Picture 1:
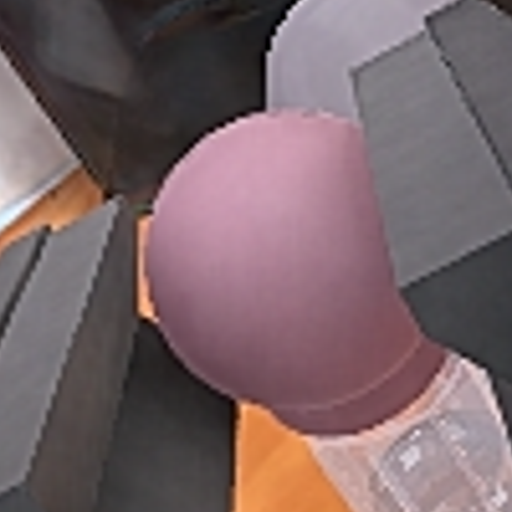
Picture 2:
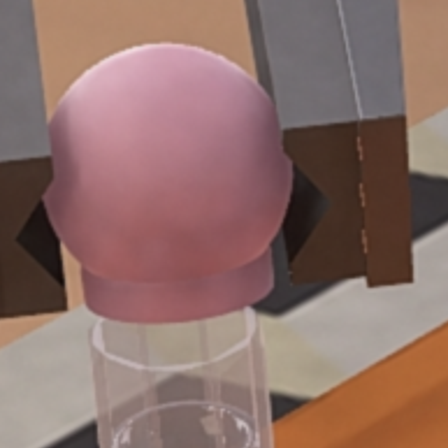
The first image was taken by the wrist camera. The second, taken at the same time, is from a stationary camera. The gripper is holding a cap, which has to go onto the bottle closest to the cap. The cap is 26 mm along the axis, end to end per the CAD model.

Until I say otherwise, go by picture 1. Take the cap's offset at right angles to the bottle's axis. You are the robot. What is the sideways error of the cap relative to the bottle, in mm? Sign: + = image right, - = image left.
-0.8 mm
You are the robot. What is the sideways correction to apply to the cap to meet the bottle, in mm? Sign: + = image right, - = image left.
+0.8 mm
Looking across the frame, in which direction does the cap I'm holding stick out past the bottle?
To the left.
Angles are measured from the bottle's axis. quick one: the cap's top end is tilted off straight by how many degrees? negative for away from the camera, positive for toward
+9.9°
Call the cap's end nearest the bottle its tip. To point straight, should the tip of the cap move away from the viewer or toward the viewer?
toward
